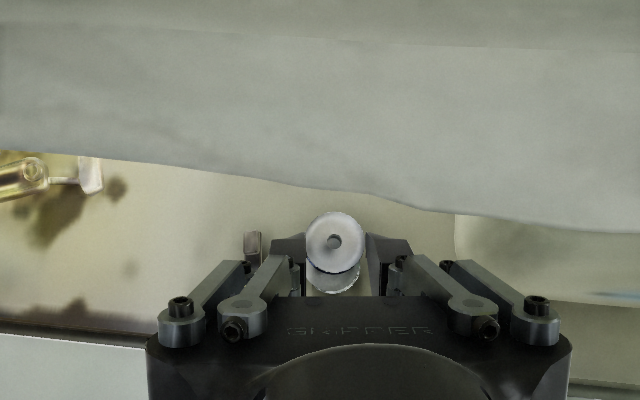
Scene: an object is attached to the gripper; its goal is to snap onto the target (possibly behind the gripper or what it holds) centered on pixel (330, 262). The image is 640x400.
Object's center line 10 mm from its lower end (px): (334, 241)
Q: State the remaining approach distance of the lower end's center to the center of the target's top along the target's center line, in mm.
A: Hard to tell from nearly end-on: probably 0 to 18 mm. A look from the side would help.
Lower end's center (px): (333, 245)
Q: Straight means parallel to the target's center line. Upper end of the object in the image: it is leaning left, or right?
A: right
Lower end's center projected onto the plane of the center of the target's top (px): (333, 247)
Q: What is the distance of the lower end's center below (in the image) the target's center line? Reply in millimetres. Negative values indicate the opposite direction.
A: -6.8
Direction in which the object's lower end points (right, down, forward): [-0.02, 0.22, 0.98]
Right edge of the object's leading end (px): (362, 245)
